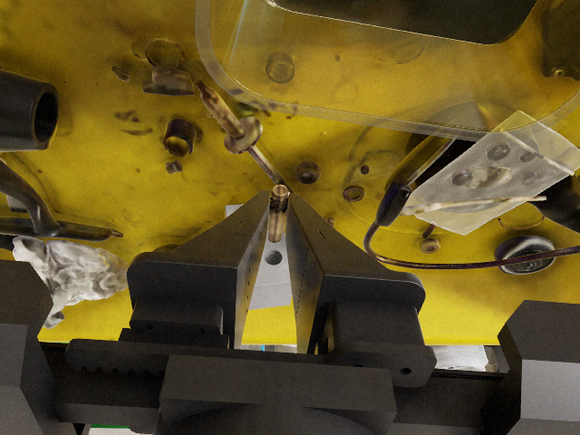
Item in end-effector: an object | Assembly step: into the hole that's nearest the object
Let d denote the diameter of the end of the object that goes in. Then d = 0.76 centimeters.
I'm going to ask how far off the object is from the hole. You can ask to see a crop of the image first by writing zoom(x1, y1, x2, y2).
zoom(220, 180, 320, 280)
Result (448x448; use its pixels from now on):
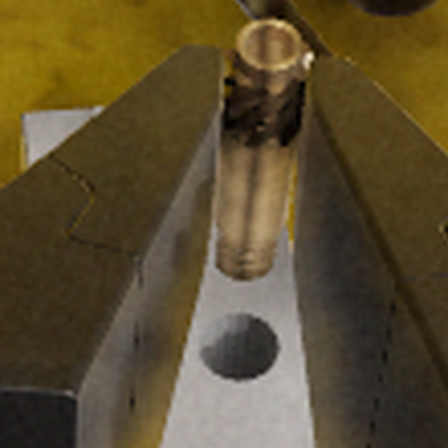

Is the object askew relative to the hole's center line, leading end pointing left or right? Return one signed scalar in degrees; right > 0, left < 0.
-1

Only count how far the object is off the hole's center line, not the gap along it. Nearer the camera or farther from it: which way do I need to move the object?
Nearer the camera.

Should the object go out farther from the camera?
No

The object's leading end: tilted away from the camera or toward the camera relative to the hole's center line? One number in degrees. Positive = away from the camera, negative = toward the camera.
1
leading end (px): (243, 253)
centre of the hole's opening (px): (238, 346)
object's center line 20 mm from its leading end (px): (258, 133)
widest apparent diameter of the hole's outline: 82 px
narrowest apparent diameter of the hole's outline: 69 px
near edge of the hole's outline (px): (235, 381)
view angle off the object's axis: 34°
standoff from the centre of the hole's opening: 12.4 mm
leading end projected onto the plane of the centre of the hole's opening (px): (236, 320)
